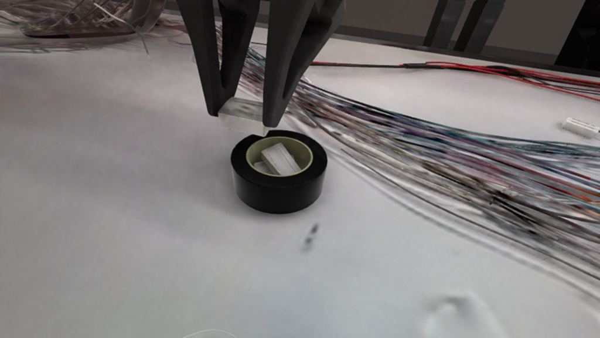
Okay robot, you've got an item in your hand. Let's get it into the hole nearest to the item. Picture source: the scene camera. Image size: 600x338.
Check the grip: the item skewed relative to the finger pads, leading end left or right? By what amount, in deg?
0 degrees
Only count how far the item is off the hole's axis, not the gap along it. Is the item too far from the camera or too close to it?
Too far from the camera, by 3.2 mm.
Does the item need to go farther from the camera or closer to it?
Closer to the camera, by 3.2 mm.
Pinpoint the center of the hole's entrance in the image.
(279, 154)
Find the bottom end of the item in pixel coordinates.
(247, 122)
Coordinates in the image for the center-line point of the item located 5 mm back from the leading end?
(246, 114)
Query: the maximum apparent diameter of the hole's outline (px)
63
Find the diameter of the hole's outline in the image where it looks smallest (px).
37
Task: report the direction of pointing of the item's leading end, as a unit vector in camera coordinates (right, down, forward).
[-0.06, 0.76, 0.64]
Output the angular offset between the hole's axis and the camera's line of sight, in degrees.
53
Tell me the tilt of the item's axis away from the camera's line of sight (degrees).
61
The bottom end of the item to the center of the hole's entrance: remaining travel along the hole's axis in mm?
19.5 mm
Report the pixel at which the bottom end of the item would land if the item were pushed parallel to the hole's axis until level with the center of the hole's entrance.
(249, 151)
